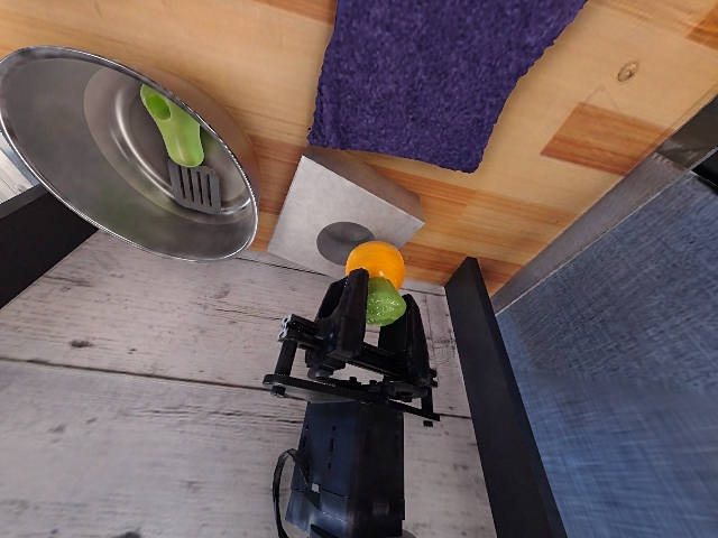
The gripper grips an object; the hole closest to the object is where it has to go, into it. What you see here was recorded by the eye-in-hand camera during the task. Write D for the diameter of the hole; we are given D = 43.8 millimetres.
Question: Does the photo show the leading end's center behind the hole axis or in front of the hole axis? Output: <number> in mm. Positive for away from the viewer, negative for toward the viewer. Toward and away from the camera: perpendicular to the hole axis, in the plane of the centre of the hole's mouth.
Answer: 3

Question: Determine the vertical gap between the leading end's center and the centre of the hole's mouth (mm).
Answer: 9

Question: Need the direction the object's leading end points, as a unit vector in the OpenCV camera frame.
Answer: [-0.03, -0.68, 0.73]

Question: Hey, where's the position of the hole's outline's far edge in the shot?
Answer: (346, 266)

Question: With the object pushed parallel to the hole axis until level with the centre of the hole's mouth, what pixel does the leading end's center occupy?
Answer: (374, 250)

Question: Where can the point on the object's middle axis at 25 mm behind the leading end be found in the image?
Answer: (376, 285)

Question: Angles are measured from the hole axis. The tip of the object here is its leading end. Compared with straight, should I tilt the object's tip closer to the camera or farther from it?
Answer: Closer to the camera.

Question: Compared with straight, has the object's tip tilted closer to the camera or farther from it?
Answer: Farther from the camera.

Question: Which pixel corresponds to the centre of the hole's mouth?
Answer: (346, 245)

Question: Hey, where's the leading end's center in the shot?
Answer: (373, 260)
